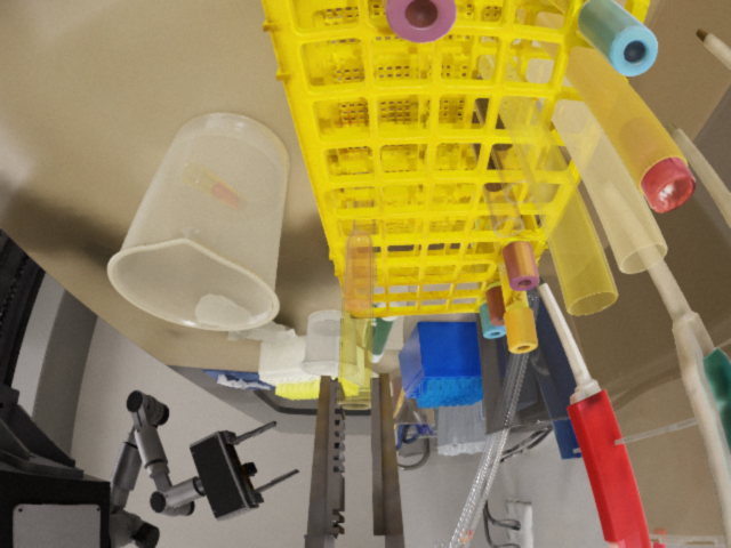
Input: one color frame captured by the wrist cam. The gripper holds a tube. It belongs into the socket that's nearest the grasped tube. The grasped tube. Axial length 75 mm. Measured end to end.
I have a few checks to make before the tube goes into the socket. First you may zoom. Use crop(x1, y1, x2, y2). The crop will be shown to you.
crop(270, 180, 440, 350)
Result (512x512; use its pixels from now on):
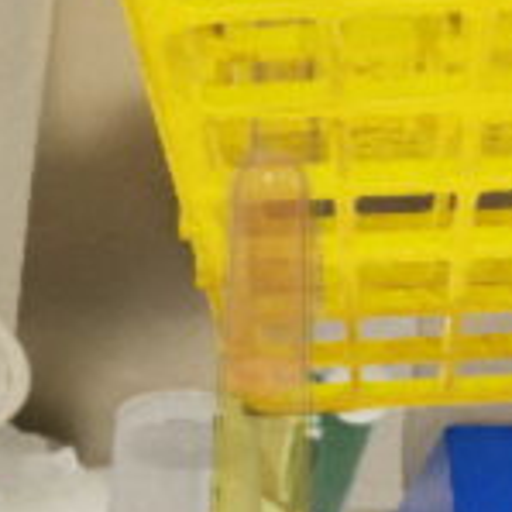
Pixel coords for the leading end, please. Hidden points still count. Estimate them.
(272, 154)
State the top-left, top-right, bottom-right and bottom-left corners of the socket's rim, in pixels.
(206, 124), (328, 117), (334, 187), (222, 193)
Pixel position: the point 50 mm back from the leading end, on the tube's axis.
(261, 477)
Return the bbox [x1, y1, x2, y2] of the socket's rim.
[206, 117, 334, 193]
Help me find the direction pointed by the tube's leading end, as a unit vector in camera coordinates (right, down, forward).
[0.02, -0.85, 0.53]
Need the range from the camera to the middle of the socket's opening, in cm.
16.4 cm
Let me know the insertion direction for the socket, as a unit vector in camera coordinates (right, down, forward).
[0.00, -0.87, 0.50]
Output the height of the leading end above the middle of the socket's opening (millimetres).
2 mm
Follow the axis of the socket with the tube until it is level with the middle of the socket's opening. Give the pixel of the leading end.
(272, 145)
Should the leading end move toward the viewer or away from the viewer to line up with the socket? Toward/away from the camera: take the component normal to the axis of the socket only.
Away
